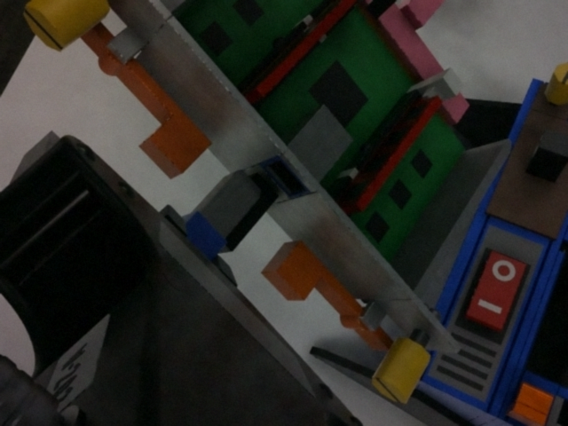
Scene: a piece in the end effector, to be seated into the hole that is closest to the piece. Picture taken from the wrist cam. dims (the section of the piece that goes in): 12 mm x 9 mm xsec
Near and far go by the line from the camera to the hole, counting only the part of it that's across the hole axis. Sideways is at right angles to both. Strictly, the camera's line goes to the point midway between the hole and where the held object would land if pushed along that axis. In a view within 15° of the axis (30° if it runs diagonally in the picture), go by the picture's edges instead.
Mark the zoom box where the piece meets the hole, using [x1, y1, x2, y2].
[190, 60, 380, 250]
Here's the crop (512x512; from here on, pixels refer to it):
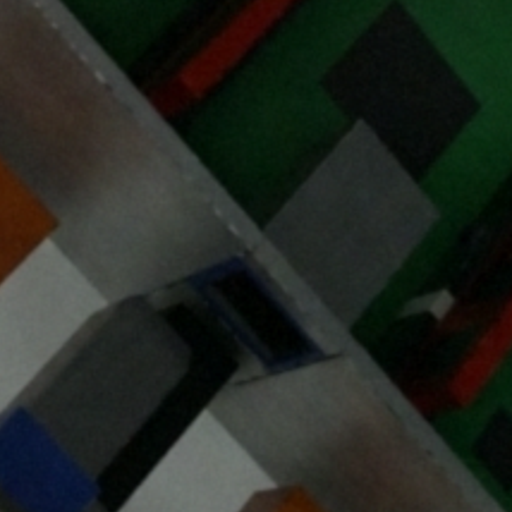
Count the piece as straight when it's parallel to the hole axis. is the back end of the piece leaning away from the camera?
no
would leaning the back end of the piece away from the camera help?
yes
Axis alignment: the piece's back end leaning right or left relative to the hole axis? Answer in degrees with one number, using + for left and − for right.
0
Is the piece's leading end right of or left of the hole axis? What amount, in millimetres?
Left, 9 mm
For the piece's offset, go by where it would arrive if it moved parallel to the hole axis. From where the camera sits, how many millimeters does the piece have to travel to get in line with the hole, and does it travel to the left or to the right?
9 mm, to the right
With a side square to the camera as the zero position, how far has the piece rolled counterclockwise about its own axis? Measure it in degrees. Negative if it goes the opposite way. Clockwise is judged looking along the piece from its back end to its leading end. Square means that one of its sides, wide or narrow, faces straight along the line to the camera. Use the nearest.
-14
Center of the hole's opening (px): (255, 318)
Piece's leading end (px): (153, 326)
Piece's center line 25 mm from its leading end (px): (29, 465)
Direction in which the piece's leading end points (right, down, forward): [0.55, -0.68, 0.48]
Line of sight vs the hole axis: 61°
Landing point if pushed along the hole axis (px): (193, 281)
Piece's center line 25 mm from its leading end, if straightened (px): (26, 466)
